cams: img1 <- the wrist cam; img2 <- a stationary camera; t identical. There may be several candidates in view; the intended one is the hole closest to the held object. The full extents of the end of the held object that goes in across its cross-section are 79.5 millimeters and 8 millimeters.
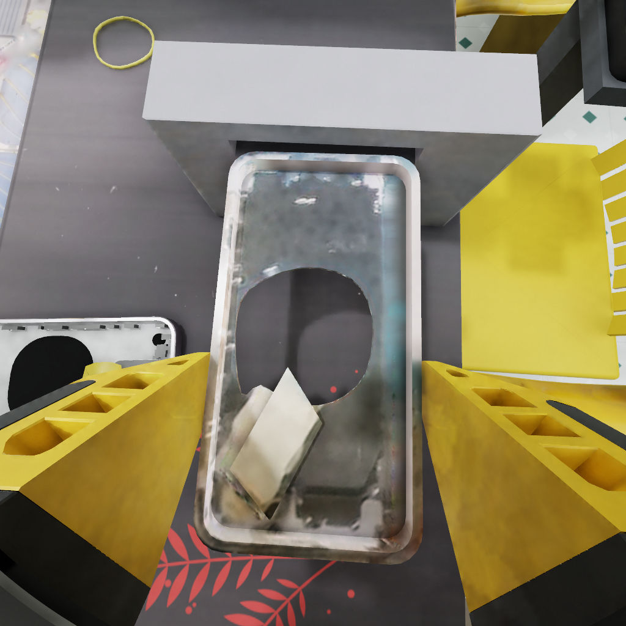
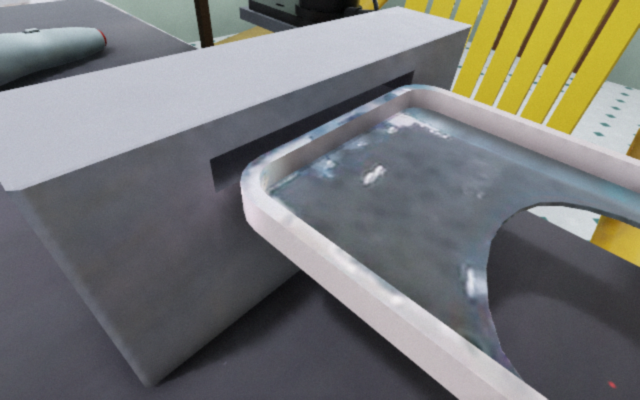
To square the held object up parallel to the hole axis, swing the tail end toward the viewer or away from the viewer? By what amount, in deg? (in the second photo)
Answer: 0°
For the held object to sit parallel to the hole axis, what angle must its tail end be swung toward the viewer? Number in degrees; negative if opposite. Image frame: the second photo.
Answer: 0
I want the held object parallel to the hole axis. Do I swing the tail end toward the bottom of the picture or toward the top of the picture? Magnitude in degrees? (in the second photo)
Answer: 0°
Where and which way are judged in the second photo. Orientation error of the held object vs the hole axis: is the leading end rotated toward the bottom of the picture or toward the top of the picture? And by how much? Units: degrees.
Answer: 0°
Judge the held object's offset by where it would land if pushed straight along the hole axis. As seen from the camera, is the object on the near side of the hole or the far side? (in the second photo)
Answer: far
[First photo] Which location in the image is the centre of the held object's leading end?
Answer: (324, 160)
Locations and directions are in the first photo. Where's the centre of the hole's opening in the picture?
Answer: (324, 152)
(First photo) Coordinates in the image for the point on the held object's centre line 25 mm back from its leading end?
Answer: (321, 214)
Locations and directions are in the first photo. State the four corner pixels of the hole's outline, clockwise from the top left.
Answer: (228, 140), (423, 148), (415, 164), (234, 156)
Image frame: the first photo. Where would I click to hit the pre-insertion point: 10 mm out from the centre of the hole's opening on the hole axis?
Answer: (323, 173)
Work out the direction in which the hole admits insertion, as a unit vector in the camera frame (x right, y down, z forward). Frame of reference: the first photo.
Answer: [0.05, -0.99, 0.13]
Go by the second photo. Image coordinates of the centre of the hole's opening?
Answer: (336, 118)
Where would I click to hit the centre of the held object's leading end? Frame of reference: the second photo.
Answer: (339, 128)
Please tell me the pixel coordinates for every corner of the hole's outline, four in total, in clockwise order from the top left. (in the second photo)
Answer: (209, 159), (414, 70), (408, 94), (215, 193)
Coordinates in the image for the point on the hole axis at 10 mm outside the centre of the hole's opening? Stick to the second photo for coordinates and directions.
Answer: (364, 132)
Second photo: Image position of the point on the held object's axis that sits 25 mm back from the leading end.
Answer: (416, 167)
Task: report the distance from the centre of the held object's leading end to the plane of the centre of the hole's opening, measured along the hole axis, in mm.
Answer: 2 mm
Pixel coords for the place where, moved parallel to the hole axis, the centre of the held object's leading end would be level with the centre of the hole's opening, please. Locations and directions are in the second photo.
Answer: (335, 126)
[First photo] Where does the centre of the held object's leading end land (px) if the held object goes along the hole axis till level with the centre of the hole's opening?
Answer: (324, 156)
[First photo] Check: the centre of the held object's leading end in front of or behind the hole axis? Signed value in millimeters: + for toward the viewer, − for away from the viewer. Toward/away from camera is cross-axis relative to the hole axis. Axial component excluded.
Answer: -2
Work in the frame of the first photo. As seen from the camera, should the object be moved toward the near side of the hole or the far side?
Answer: near
